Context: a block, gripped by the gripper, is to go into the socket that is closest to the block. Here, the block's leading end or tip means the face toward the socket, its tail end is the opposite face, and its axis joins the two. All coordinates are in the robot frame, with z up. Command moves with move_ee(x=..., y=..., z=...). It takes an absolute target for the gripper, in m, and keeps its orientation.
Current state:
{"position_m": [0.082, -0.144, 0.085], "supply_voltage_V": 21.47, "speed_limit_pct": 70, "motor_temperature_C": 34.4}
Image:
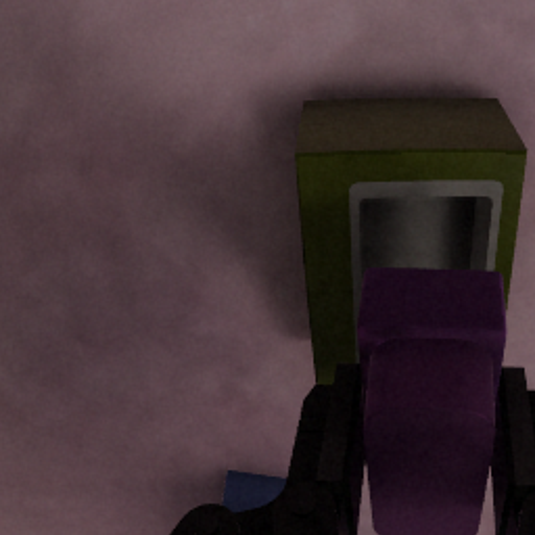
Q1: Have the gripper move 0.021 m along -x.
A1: move_ee(x=0.061, y=-0.144, z=0.085)
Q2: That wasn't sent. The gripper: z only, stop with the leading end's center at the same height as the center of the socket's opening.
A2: move_ee(x=0.082, y=-0.144, z=0.058)
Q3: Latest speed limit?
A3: 70%
